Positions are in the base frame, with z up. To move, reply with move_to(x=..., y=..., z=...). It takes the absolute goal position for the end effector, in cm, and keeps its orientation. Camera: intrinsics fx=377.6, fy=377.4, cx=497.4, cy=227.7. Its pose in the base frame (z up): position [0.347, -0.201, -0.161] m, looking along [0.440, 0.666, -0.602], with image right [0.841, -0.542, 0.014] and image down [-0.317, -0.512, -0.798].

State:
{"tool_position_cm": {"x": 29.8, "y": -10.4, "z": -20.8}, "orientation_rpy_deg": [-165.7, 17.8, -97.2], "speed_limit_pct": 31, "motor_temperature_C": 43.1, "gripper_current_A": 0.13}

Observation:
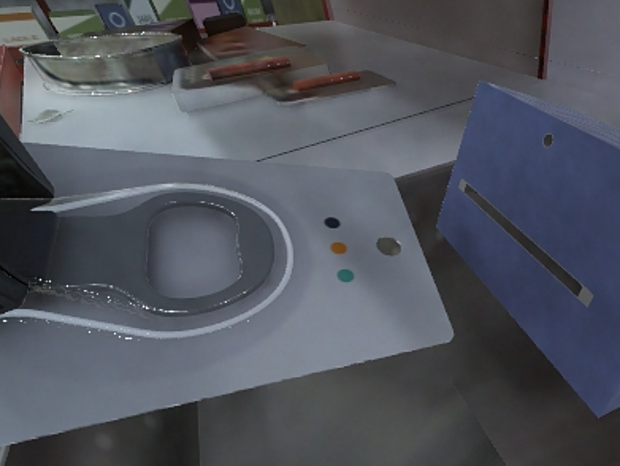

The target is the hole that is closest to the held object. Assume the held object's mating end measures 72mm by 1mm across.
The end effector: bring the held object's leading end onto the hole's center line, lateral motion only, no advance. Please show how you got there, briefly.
Now at {"x": 29.8, "y": -10.4, "z": -20.8}
Move by {"x": 0.3, "y": -0.6, "z": 0.9}
x: 29.8 + 0.3 = 30.1
y: -10.4 - 0.6 = -11.0
z: -20.8 + 0.9 = -19.9
So: move_to(x=30.1, y=-11.0, z=-19.9)
